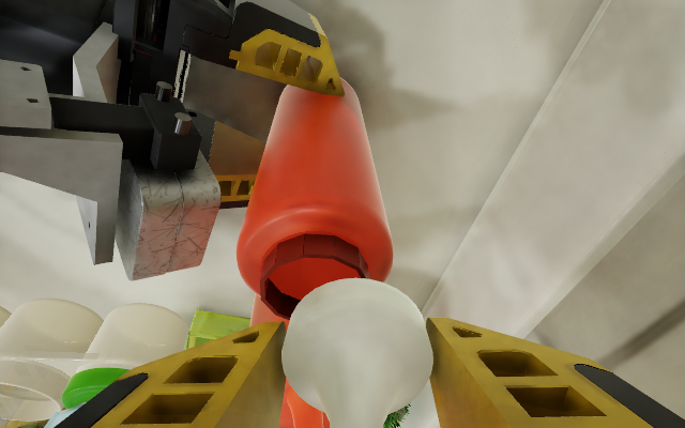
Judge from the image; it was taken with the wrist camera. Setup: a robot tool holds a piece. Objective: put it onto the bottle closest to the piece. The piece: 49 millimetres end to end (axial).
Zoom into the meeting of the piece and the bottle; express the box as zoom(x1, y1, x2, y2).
zoom(210, 118, 520, 428)
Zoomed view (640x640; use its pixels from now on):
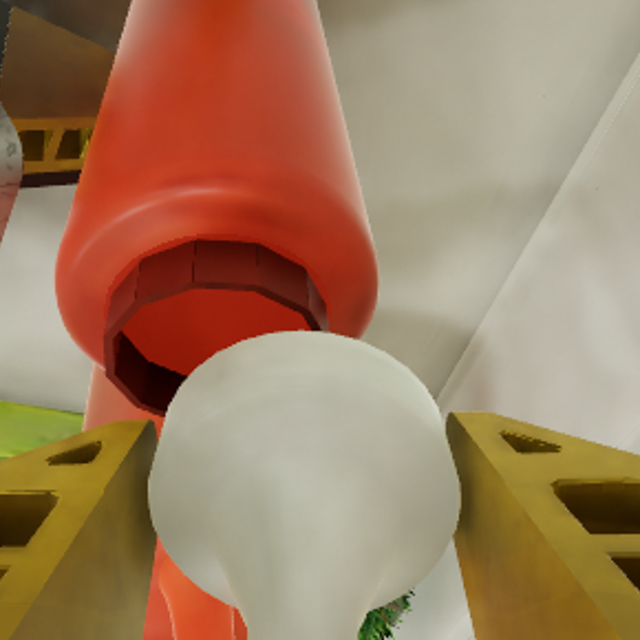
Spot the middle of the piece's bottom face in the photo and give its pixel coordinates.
(302, 446)
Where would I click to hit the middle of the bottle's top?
(217, 362)
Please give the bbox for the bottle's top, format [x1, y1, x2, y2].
[102, 283, 329, 427]
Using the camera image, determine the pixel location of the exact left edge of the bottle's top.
(102, 367)
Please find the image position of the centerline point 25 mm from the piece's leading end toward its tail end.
(302, 605)
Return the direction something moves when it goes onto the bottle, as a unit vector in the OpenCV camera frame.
[-0.05, -0.62, 0.78]
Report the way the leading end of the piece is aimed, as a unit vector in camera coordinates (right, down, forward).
[0.04, -0.36, 0.93]
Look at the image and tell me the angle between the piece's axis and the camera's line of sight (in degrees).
41 degrees
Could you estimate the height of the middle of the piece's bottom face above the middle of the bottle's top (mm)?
11 mm
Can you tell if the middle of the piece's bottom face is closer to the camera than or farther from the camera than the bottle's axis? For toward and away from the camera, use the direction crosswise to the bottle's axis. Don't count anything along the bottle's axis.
Farther
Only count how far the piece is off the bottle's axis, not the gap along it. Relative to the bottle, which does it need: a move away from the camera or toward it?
toward
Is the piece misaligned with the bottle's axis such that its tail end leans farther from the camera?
No
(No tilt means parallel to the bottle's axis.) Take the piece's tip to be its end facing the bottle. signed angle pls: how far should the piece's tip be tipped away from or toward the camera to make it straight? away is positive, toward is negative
-18°
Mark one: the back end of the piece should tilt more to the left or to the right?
right
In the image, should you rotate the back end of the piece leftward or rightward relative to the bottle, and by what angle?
Rightward, 5°
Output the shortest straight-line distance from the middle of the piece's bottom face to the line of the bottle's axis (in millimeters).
13 mm
